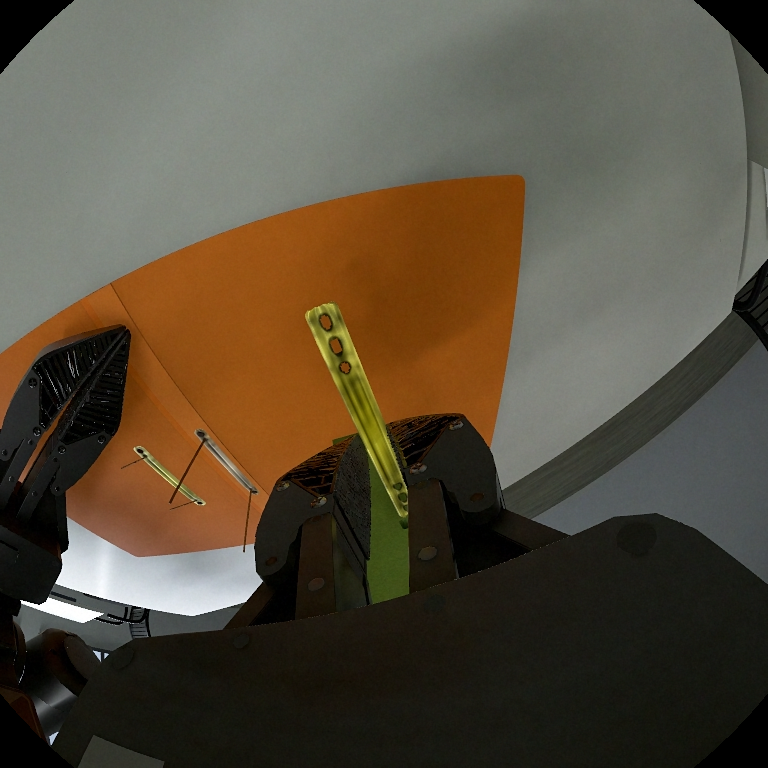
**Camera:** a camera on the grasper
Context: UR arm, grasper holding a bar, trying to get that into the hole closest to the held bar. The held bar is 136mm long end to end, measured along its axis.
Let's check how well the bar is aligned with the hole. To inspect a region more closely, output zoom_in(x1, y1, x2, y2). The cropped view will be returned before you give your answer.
zoom_in(350, 450, 450, 550)
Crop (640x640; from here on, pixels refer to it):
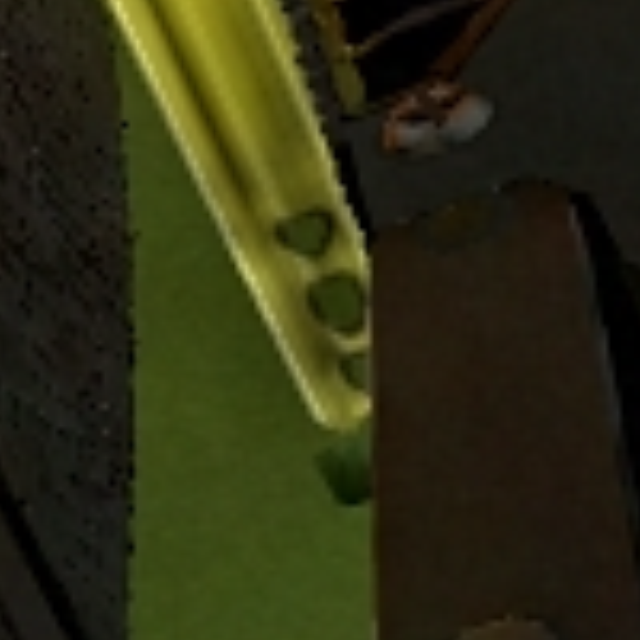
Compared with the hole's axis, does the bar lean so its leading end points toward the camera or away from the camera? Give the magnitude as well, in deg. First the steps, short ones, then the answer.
Leading end at (388, 411)
50 mm back along its center line: (232, 70)
If it were straight, that would be at (328, 185)
The difference has a component of 147.8 px away from the camera
At about 11.18 px/mm, that's 147.8 / 11.18 = 13.2 mm
Its tail end leans asin(13.2 / 50) = 15° that way, so its leading end points toward the camera
Answer: toward, 15 deg
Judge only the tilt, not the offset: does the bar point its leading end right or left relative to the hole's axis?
right
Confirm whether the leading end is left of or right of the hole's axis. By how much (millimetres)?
left, 0.9 mm
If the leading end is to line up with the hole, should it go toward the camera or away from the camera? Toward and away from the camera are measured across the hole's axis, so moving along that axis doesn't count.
toward
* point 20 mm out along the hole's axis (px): (392, 384)
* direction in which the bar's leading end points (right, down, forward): [0.30, 0.80, 0.52]
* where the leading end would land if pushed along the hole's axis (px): (395, 436)
